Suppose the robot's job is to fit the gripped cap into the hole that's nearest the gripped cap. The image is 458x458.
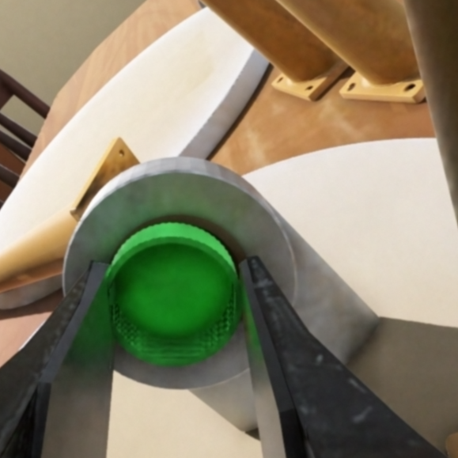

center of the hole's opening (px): (178, 285)
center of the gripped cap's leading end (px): (172, 281)
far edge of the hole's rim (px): (178, 343)
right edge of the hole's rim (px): (242, 285)
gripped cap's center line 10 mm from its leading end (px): (172, 299)
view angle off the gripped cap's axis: 25.2°
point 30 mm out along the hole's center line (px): (179, 346)
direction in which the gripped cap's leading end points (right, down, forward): [0.02, -0.20, 0.98]
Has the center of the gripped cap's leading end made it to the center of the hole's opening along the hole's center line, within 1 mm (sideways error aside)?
no
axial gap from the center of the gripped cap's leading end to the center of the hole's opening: 3.3 mm
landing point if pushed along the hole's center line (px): (172, 275)
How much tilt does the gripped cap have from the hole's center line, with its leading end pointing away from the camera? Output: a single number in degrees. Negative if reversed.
-1.2
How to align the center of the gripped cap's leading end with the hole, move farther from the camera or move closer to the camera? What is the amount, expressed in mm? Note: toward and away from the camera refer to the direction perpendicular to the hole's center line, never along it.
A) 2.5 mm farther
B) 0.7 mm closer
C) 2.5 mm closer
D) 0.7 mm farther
A
